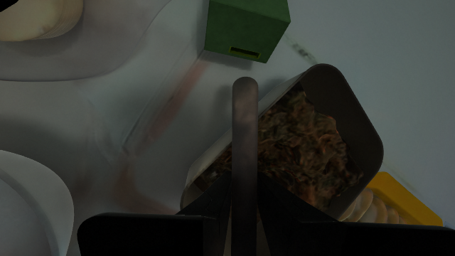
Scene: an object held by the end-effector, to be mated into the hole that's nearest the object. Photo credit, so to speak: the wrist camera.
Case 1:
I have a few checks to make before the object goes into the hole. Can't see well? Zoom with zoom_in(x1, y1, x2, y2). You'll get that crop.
zoom_in(160, 40, 330, 210)
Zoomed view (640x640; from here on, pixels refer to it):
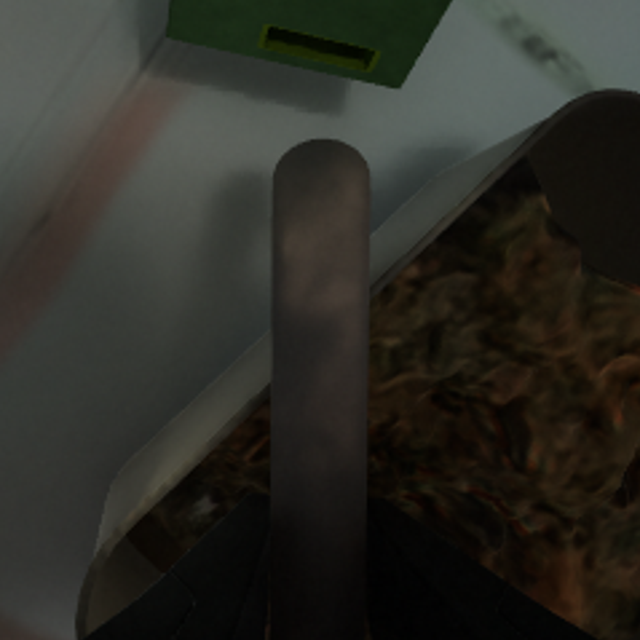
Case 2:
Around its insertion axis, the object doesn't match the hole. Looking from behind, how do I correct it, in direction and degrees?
Clockwise by 19°
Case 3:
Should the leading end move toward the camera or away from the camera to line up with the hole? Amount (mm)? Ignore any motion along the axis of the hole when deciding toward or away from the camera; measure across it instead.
Toward, 2.4 mm
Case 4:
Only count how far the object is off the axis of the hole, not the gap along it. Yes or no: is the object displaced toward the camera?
No
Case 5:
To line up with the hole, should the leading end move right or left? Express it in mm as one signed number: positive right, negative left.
-0.5
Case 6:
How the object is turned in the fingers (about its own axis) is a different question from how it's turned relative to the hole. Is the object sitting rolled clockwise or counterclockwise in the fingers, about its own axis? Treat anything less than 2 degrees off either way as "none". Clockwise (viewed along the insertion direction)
Counterclockwise
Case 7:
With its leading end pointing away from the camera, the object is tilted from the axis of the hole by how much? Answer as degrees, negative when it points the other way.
-1
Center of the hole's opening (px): [319, 49]
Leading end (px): [321, 139]
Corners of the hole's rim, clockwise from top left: [269, 25], [376, 50], [366, 70], [262, 47]
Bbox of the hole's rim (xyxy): [262, 25, 376, 70]
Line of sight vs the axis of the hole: 41 degrees
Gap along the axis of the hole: 24.8 mm
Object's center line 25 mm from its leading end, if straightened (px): [321, 235]
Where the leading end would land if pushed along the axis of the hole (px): [321, 57]
